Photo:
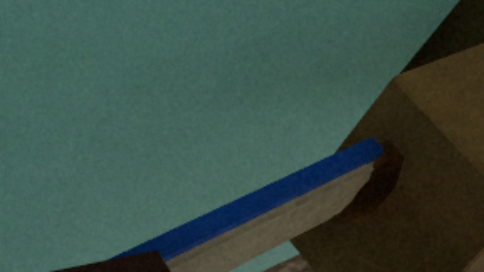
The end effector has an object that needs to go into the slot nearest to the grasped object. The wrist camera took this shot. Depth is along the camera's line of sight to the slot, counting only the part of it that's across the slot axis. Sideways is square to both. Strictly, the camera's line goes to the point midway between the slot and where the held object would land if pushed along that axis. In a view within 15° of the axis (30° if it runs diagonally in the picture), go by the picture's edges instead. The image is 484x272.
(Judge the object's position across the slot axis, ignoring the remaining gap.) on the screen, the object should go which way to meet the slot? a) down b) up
a
